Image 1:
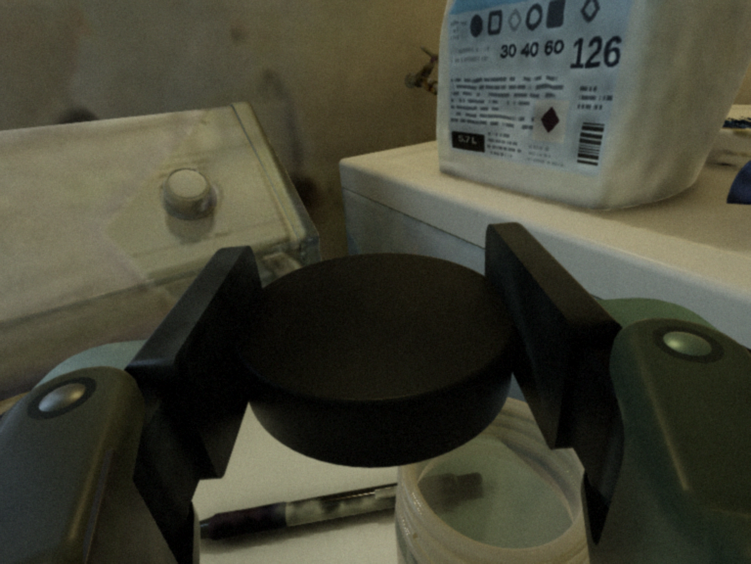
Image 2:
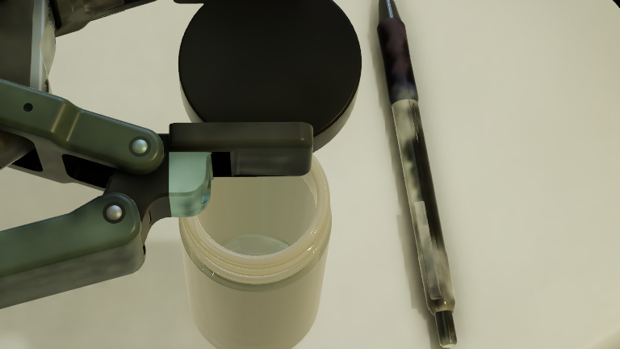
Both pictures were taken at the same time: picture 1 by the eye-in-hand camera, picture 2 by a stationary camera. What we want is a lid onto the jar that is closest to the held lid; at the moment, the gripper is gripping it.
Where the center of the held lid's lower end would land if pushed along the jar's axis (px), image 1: (385, 453)
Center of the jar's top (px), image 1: (495, 460)

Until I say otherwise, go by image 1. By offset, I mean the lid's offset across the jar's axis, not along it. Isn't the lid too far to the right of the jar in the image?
No

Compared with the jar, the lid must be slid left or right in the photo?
Right
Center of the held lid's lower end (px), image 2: (269, 79)
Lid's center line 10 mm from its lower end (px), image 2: (270, 64)
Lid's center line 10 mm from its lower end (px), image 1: (373, 319)
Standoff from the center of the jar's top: 27 mm
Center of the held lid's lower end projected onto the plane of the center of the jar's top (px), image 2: (268, 118)
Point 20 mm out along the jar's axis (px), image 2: (255, 169)
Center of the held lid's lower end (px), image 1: (377, 361)
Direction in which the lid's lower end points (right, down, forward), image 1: [0.06, 0.88, 0.47]
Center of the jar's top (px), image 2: (255, 194)
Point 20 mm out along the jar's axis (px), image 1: (501, 393)

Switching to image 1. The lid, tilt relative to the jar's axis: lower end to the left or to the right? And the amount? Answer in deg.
Left, 1°

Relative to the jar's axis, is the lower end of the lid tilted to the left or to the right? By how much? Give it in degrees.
Left, 1°

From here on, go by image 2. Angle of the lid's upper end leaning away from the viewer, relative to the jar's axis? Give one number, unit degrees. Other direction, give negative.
-1

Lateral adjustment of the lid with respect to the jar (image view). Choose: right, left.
Left

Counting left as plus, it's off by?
-3 mm
